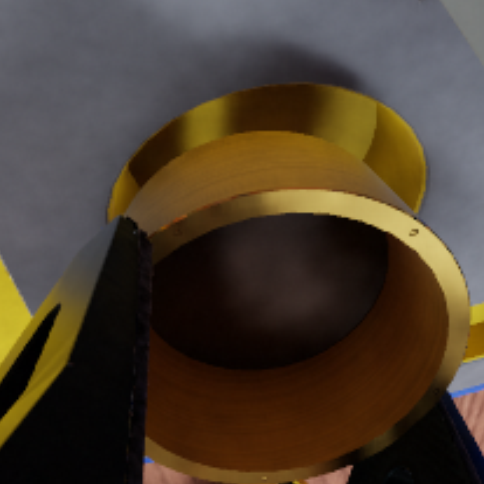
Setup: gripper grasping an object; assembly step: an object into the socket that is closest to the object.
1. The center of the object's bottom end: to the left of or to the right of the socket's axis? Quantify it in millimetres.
3.9 mm left
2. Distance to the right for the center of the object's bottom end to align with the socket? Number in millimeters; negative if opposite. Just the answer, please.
3.9
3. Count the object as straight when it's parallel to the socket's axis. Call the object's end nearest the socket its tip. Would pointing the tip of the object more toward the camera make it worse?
No
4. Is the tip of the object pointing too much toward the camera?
No
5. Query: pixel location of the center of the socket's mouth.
(271, 214)
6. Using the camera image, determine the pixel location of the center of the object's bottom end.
(259, 260)
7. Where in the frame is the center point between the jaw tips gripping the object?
(273, 328)
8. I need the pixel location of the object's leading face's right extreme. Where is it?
(400, 225)
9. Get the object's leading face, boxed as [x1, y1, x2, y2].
[113, 129, 400, 368]
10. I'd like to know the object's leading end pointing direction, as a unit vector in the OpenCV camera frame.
[-0.09, -0.36, 0.93]
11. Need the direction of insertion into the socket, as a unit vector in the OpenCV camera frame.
[-0.15, -0.60, 0.78]
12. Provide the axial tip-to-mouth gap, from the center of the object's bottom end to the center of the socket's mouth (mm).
10.1
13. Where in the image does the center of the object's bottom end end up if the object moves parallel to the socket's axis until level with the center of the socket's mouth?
(250, 218)
